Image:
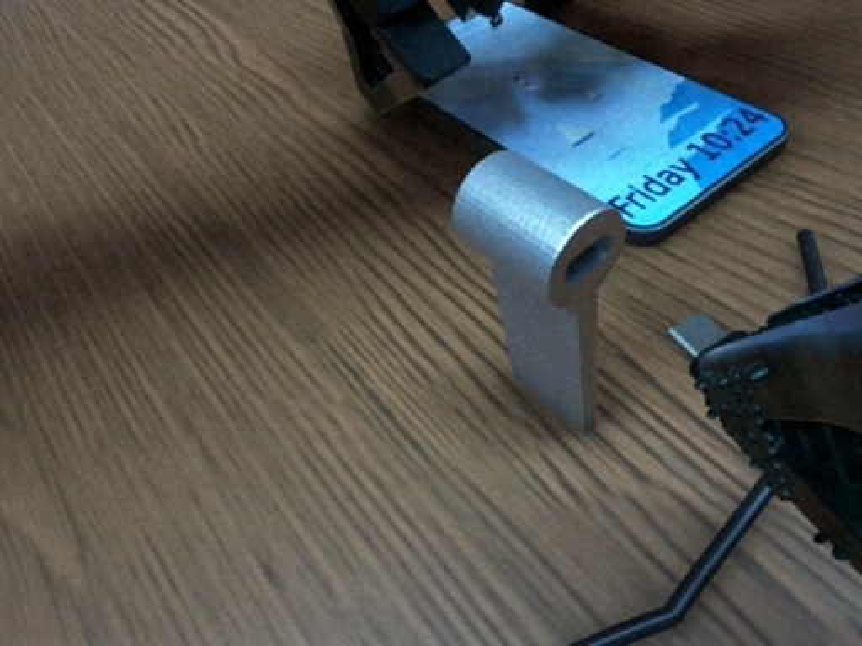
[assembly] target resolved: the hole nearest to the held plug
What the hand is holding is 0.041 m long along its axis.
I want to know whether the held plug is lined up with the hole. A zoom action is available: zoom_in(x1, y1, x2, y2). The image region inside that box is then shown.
zoom_in(510, 170, 740, 400)
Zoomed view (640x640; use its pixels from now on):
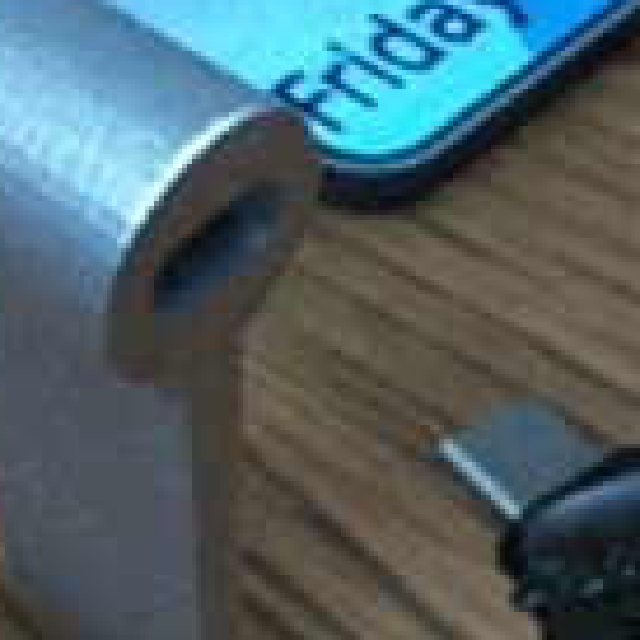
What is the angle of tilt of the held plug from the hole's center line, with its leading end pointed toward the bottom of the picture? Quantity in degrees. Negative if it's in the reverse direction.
-8
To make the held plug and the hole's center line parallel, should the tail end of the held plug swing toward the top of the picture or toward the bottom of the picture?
Up
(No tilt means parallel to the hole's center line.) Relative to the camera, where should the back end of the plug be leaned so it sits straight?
Away from the camera
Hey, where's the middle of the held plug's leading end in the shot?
(484, 427)
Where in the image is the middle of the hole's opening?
(215, 250)
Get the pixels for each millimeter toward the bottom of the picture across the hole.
14.7
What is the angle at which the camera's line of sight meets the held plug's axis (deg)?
64°
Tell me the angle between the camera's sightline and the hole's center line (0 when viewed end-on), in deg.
62°
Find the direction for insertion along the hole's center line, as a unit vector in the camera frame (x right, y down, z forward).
[-0.62, -0.53, 0.58]
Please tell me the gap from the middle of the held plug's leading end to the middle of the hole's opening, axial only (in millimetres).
22.8 mm
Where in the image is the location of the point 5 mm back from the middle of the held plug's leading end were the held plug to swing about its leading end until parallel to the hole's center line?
(552, 470)
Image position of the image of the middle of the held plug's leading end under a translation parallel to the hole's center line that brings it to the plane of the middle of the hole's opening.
(212, 253)
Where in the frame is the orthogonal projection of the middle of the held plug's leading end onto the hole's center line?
(488, 424)
